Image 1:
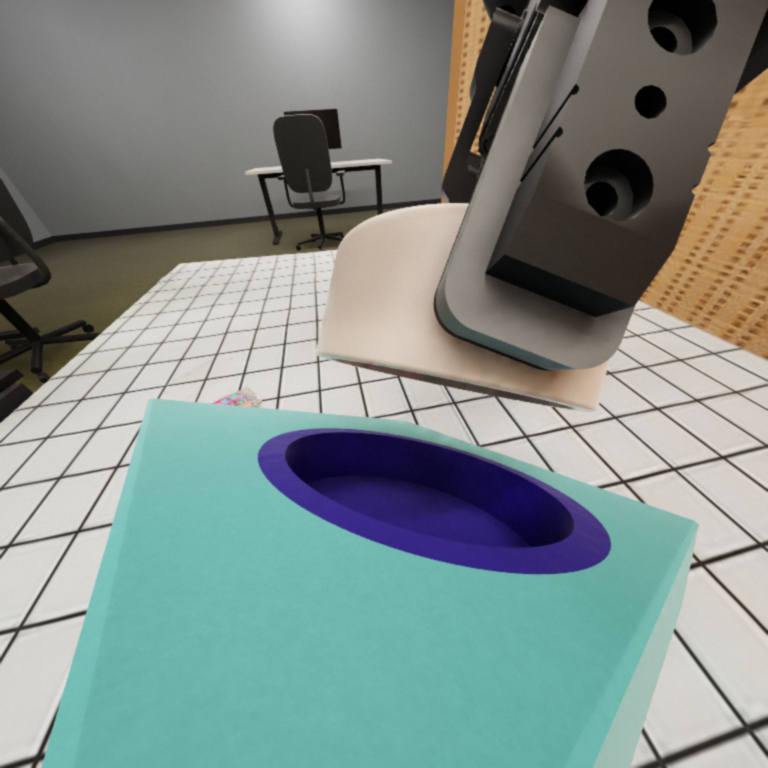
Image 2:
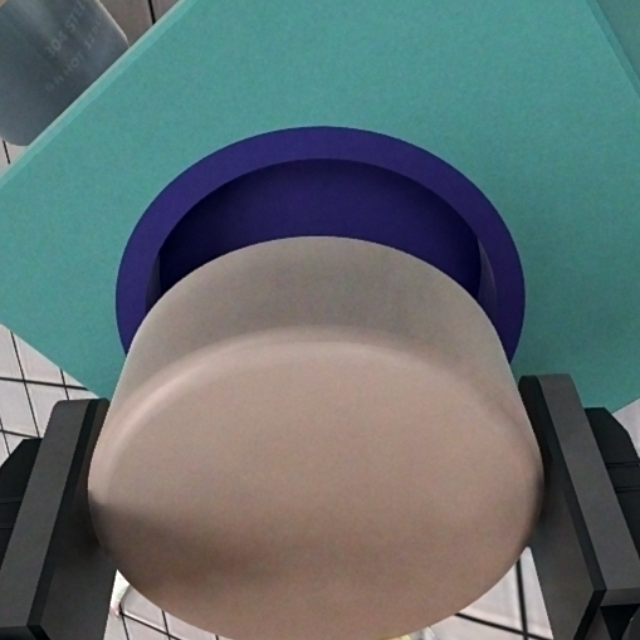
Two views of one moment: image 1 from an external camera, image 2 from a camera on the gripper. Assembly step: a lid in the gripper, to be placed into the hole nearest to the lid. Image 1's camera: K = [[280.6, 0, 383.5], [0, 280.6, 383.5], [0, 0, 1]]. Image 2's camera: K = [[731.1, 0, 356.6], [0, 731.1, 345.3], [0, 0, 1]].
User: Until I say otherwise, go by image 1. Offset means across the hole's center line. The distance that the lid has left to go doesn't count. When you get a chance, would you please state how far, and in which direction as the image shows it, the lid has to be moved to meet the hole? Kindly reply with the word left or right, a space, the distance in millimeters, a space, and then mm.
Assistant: left 1.3 mm

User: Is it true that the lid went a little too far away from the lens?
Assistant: No

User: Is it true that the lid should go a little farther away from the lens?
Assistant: Yes
